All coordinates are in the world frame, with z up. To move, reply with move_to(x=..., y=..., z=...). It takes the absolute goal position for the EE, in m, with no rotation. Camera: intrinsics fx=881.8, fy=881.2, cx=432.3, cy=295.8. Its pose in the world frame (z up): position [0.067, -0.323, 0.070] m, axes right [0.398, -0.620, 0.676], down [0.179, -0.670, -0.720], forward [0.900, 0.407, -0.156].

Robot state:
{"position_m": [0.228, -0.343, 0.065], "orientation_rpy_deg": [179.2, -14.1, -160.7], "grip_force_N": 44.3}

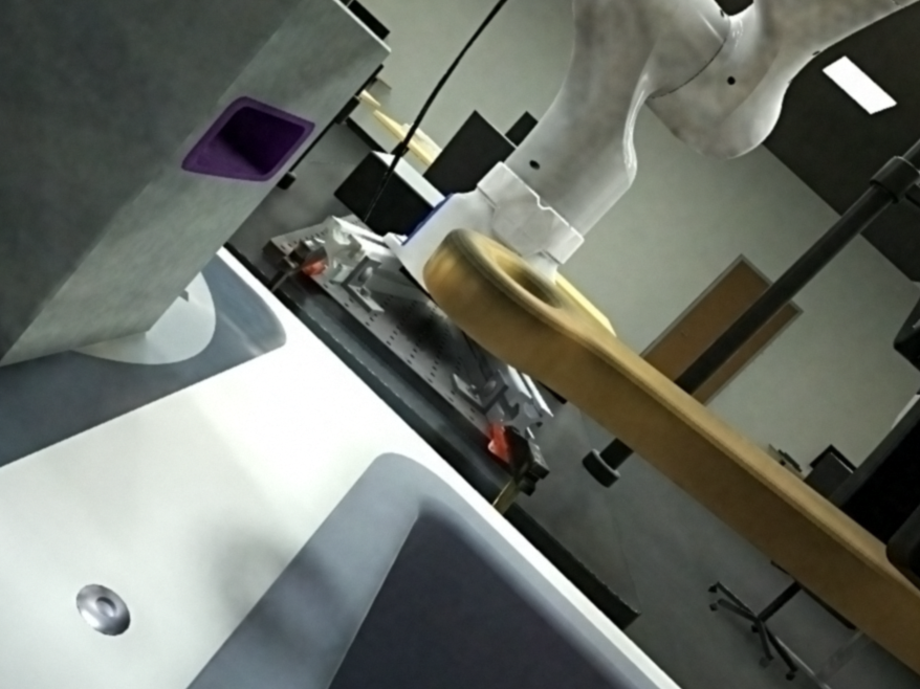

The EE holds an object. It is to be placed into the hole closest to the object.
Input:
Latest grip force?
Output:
44.3 N

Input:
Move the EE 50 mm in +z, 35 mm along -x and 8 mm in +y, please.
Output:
move_to(x=0.193, y=-0.335, z=0.115)

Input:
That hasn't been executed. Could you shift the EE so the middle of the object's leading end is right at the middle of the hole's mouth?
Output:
move_to(x=0.215, y=-0.313, z=0.057)
